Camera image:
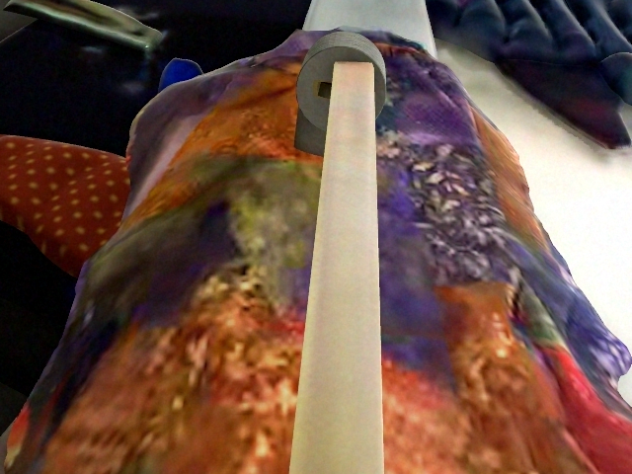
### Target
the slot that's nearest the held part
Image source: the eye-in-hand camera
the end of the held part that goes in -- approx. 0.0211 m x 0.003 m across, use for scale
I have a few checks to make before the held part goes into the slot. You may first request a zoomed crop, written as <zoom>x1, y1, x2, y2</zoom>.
<zoom>280, 0, 450, 170</zoom>
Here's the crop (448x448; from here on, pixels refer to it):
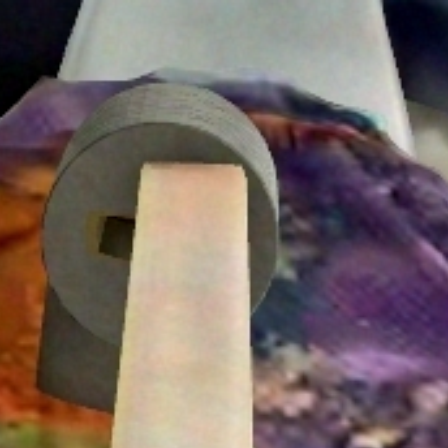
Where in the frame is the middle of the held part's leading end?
[194, 168]
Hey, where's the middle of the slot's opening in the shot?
[159, 244]
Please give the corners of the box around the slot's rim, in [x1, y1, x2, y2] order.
[96, 215, 222, 273]
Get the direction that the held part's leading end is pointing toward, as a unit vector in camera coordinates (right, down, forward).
[0.07, -0.64, 0.77]
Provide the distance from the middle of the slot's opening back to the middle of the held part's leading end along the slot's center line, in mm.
1.1
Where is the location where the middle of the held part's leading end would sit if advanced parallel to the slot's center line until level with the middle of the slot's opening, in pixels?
[194, 166]
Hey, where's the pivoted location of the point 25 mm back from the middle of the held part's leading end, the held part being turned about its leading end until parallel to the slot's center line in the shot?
[190, 207]
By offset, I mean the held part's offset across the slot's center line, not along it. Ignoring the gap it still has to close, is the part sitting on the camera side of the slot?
Yes
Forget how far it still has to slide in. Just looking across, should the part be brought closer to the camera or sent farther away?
farther away
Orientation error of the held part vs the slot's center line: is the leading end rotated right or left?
Left
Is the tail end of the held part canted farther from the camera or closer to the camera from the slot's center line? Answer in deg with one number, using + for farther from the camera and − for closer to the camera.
+6
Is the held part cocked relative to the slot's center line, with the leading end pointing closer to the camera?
Yes
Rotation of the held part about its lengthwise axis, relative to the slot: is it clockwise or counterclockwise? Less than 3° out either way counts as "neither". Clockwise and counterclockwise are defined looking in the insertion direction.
Counterclockwise
